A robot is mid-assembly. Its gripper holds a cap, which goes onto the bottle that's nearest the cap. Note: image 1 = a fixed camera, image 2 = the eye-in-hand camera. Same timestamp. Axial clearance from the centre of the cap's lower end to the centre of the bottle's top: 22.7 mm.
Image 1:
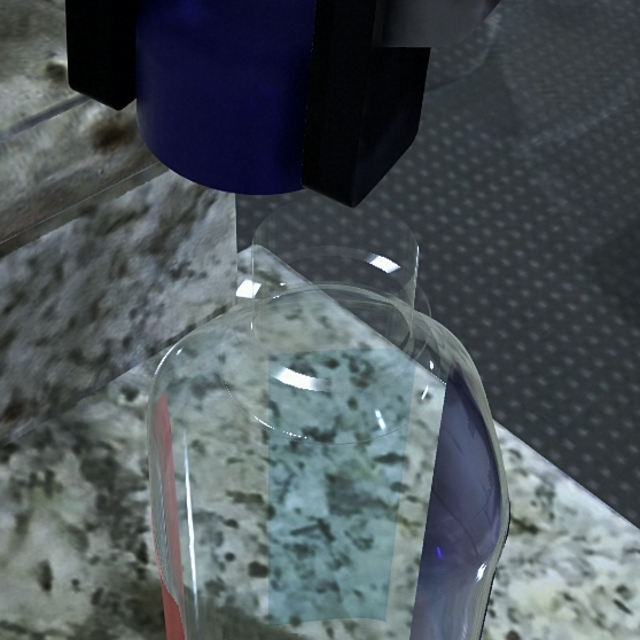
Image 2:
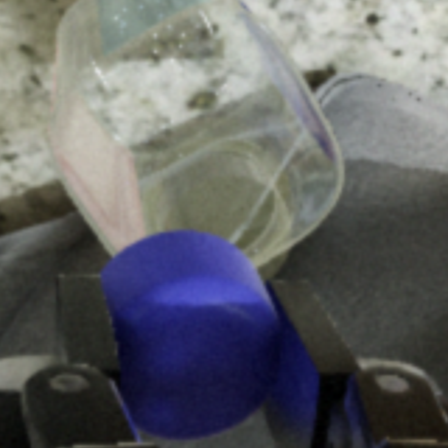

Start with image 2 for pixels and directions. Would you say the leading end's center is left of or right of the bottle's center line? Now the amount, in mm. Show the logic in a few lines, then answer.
Leading end at (175, 311), bottle at (227, 238)
Gap along the axis ≈ 22.7 mm
Pushed straight on, it lands at (166, 257)
Its miss has a component of 64.5 px left
Scale that way ≈ 5.18 px/mm
Offset = 64.5 / 5.18 = 12.5 mm
Answer: 12.5 mm left
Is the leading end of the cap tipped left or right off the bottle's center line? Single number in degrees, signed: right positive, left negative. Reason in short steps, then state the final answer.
Leading end at (175, 311)
20 mm back along its center line: (195, 373)
If it were straight, that would be at (186, 370)
The difference has a component of 8.2 px right
At about 6.43 px/mm, that's 8.2 / 6.43 = 1.3 mm
Its back end leans asin(1.3 / 20) = 4° that way, so its leading end points left
Answer: -4
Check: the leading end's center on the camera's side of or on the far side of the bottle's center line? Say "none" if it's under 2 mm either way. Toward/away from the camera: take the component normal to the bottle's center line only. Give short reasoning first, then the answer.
Image 2: leading end at (175, 311), bottle at (227, 238)
Image 1: leading end at (252, 119), bottle at (336, 249)
Let g be the gap along the axis, d the offset away from image 2's camera, and s the offset to the right in image 2
s ≈ -12.4 mm
In image 2 it looks 9.3 mm out along the axis: 0.42 g + 0.91 d + 0.07 s = 9.3
In image 1 it looks 17.5 mm out along the axis: 0.74 g - 0.67 d - 0.09 s = 17.5
Solving: g = 22.8 mm, d = 0.7 mm
Answer: none
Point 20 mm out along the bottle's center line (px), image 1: (340, 144)
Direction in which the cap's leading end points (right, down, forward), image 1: [-0.16, 0.65, 0.74]
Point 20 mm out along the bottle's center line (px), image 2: (242, 283)
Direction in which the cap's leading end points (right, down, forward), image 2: [-0.06, -0.37, 0.93]
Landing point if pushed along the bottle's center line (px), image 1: (254, 240)
